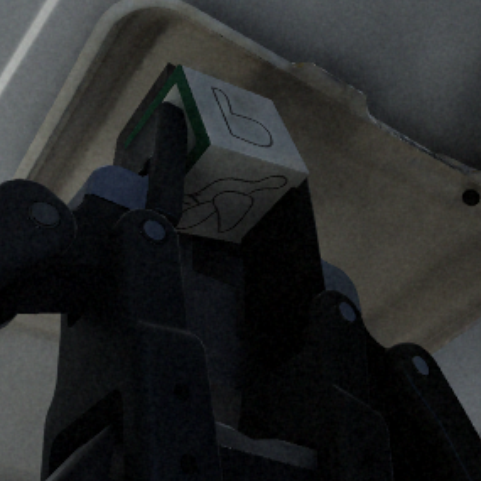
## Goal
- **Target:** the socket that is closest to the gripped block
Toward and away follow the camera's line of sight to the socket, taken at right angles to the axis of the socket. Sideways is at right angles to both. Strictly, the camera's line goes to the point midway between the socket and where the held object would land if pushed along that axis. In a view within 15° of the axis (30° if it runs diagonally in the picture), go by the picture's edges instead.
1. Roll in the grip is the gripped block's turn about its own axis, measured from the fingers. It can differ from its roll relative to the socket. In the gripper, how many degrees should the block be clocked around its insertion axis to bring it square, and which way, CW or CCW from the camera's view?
16° CW

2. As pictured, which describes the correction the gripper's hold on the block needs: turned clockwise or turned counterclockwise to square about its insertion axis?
It needs to be turned clockwise.

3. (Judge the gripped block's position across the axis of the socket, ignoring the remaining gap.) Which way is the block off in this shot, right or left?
It's off to the left.

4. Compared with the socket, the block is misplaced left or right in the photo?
Left

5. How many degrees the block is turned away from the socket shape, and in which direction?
15° counterclockwise

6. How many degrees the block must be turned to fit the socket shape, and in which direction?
15° clockwise
